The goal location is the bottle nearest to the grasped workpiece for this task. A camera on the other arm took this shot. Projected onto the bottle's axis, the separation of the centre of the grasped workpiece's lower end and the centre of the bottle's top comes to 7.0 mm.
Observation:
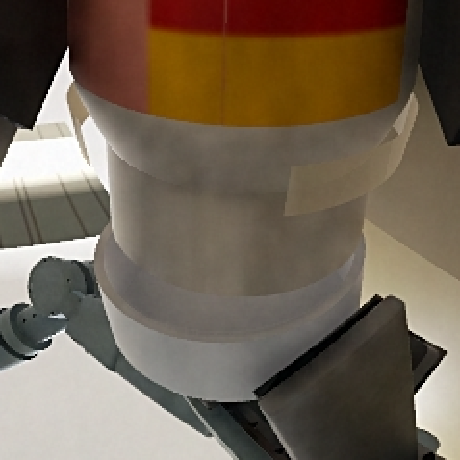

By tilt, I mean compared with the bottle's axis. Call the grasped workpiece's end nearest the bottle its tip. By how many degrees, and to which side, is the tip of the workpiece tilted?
5° to the left
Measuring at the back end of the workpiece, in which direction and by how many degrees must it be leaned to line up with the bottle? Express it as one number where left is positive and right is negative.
+5°
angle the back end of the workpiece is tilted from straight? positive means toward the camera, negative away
-3°
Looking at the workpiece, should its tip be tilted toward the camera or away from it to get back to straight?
away
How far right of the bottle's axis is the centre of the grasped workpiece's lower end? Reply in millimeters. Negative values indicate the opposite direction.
-2
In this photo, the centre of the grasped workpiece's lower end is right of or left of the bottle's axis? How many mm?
left, 2 mm
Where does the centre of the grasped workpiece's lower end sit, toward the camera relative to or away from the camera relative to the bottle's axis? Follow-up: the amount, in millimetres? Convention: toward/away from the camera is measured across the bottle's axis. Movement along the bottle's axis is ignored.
away, 1 mm
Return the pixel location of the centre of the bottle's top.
(237, 216)
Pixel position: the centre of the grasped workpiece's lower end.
(228, 242)
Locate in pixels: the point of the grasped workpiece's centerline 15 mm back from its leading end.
(233, 293)
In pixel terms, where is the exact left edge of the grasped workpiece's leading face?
(98, 239)
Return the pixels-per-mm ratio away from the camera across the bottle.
2.8
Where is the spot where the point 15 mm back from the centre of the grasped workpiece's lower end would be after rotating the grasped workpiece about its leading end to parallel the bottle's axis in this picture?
(226, 296)
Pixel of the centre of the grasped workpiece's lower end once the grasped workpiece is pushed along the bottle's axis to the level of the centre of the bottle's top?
(229, 213)
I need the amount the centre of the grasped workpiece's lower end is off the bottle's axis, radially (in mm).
2 mm
